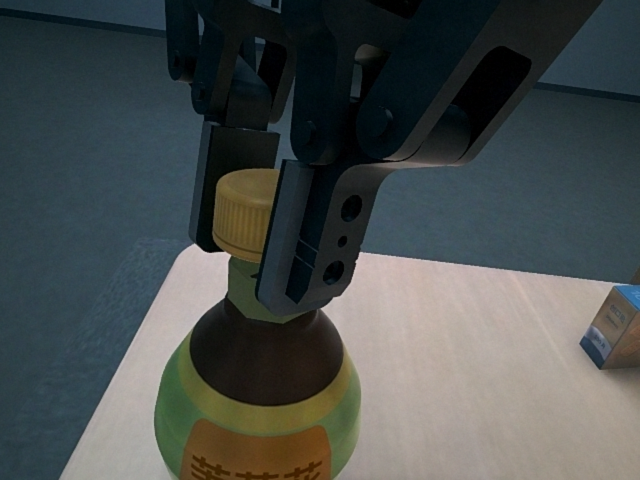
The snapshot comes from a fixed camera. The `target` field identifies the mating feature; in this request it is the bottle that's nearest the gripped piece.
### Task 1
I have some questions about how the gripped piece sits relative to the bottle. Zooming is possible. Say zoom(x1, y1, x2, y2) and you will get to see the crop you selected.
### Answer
zoom(190, 150, 360, 320)
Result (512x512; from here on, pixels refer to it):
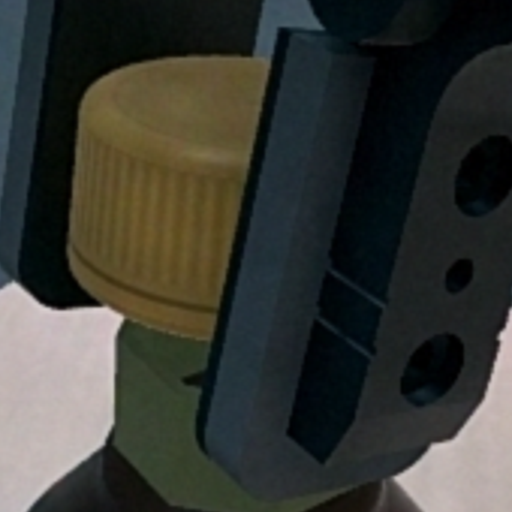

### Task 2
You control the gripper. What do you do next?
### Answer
Tilt the gripped piece's top 7° toward the viewer, pivoting on its bottom. Shift the gripped piece 1.8 mm to the right and 1.8 mm toward the viewer. Then push it straight on.

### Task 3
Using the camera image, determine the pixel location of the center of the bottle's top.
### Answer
[256, 325]

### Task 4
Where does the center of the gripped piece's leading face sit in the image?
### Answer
[241, 268]

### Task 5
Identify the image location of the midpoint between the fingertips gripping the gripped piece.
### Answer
[210, 306]

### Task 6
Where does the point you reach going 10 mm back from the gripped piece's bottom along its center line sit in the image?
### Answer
[249, 169]

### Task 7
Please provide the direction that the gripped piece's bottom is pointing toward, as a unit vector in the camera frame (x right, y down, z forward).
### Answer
[-0.12, 0.90, 0.42]

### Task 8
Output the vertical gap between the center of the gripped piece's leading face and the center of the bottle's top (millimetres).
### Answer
5.1

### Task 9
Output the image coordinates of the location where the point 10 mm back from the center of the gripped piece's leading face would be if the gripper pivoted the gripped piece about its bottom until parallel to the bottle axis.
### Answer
[249, 174]

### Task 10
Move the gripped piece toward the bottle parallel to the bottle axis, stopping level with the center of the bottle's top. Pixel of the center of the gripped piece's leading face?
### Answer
[238, 313]

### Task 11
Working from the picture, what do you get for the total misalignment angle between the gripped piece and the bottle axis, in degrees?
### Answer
7
